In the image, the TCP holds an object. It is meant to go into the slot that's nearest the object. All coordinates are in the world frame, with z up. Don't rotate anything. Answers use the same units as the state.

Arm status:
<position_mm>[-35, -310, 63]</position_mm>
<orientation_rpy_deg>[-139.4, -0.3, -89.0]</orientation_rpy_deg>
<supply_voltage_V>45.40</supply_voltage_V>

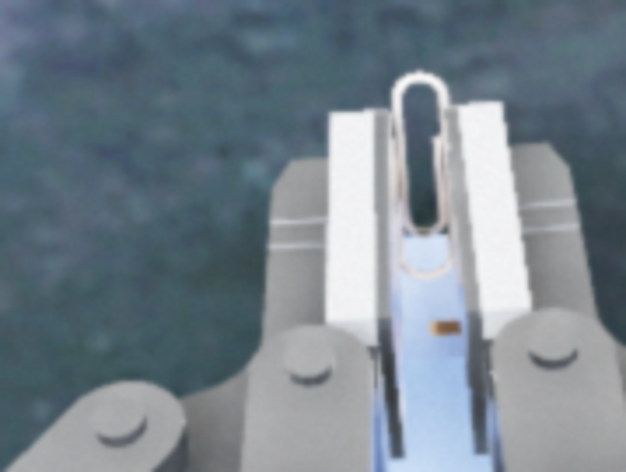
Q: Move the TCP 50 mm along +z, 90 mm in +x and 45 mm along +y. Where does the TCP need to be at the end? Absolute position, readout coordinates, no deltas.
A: [55, -265, 113]

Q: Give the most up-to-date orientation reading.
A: [-139.4, -0.3, -89.0]
